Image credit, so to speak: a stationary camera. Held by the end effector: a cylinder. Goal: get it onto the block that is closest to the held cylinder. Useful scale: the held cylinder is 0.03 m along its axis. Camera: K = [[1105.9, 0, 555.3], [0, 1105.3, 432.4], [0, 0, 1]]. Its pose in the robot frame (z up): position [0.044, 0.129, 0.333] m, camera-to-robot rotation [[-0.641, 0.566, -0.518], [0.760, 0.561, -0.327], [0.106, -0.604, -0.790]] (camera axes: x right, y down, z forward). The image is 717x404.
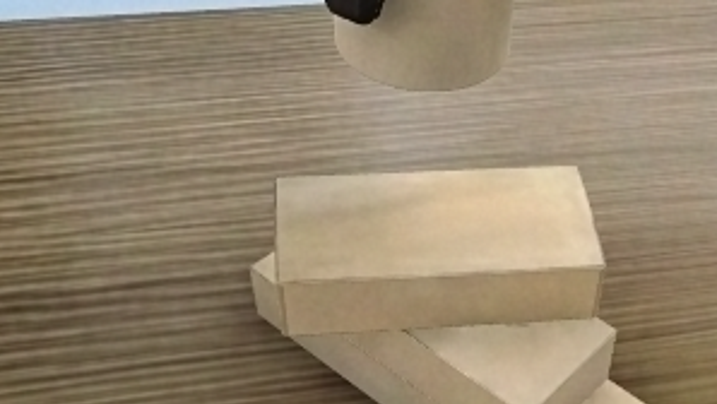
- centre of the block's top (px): (438, 219)
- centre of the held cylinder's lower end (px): (423, 42)
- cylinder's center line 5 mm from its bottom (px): (423, 14)
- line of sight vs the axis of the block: 48 degrees
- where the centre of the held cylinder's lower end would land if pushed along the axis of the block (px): (421, 205)

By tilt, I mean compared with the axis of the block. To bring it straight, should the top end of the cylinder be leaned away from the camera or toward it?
Lean it 2 degrees toward the camera.

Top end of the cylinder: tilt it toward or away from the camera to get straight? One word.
toward

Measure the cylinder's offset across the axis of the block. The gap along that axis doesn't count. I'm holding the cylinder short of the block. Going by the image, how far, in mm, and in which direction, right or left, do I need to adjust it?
3.4 mm, right

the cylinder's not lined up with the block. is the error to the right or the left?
to the left

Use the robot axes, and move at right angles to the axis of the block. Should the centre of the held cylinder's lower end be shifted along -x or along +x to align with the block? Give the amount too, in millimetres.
+x, 0.5 mm

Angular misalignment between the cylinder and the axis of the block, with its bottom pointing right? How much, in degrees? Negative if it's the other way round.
0

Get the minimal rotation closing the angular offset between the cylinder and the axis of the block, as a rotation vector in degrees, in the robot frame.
[-2, 1, 0]

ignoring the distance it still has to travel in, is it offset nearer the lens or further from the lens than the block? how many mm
further from the lens, 3.8 mm

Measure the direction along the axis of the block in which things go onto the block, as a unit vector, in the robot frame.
[0.00, 0.00, -1.00]

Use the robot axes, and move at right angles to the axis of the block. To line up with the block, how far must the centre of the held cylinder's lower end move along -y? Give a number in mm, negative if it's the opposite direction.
-5.1
